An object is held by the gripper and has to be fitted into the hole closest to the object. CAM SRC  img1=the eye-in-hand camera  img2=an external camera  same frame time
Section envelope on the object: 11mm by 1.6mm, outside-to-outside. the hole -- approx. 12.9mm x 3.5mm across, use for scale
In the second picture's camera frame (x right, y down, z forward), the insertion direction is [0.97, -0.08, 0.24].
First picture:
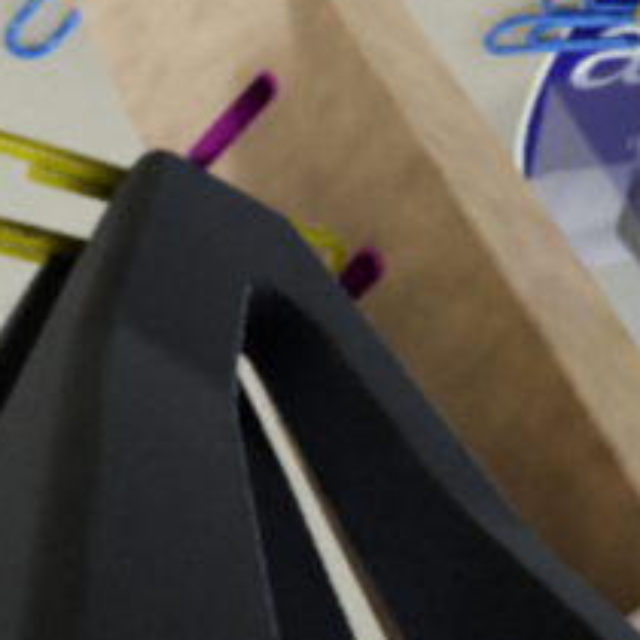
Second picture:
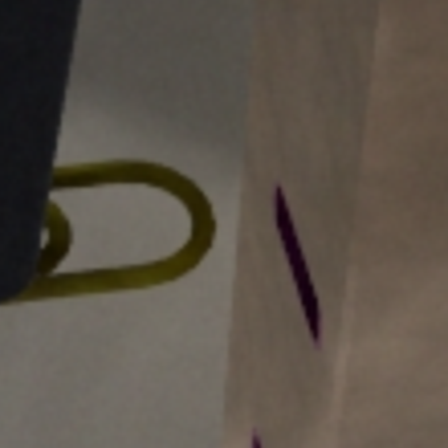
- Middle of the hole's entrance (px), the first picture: [328, 304]
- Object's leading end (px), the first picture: [327, 282]
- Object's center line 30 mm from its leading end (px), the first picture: [66, 213]
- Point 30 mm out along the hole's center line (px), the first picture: [84, 236]
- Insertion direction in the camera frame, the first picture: [0.66, 0.19, 0.73]
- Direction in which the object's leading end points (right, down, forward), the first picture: [0.67, 0.18, 0.72]
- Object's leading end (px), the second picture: [213, 214]
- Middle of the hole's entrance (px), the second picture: [296, 261]
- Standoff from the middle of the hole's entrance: 5 mm
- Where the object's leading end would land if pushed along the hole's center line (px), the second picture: [286, 207]
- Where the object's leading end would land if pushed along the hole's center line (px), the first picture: [361, 292]

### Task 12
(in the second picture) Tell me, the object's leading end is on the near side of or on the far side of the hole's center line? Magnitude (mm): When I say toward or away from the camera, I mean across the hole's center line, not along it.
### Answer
Far side, 2 mm

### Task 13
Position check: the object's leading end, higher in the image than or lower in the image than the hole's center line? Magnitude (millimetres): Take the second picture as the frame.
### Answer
Higher, 4 mm

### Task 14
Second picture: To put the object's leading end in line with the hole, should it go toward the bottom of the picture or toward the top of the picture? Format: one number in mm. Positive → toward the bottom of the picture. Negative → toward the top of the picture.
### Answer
4

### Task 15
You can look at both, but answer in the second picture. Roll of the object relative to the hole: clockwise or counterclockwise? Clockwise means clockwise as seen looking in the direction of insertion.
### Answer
Clockwise

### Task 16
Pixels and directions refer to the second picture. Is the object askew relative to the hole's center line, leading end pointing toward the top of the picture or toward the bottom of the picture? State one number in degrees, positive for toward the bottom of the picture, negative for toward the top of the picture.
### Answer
0

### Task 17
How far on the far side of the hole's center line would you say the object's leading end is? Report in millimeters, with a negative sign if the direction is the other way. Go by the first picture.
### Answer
-3

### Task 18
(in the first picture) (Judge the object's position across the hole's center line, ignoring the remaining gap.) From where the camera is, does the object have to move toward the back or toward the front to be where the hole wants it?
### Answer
back

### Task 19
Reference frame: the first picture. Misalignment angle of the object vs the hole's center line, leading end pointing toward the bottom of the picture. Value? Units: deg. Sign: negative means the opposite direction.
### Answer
-1

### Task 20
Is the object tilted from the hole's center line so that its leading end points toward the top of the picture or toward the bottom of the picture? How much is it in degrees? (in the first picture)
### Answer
Up, 1°
